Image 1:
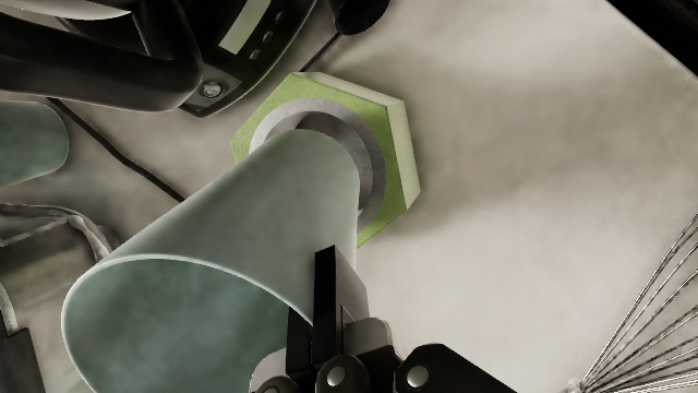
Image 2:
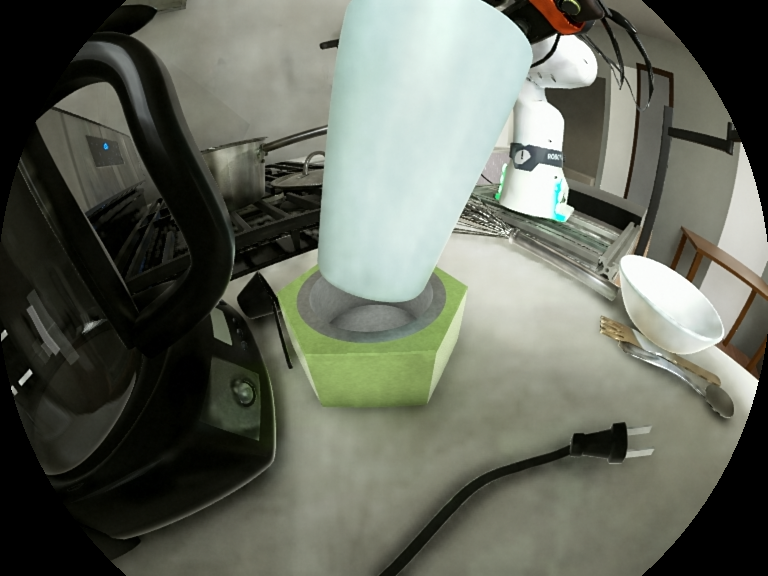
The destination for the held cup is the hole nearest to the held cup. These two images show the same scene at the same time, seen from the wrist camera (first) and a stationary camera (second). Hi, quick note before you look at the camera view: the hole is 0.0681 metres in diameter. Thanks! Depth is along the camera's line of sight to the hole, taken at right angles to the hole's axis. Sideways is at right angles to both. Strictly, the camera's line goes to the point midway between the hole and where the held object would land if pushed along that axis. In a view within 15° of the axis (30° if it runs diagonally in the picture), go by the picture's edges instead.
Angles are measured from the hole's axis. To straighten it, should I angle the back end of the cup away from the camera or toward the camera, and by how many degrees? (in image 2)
Toward the camera, 4.8 degrees

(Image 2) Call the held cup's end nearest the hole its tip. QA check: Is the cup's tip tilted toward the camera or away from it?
The tip is tilted 4.8° toward the camera.

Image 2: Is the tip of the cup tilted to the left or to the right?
The tip is tilted to the left.
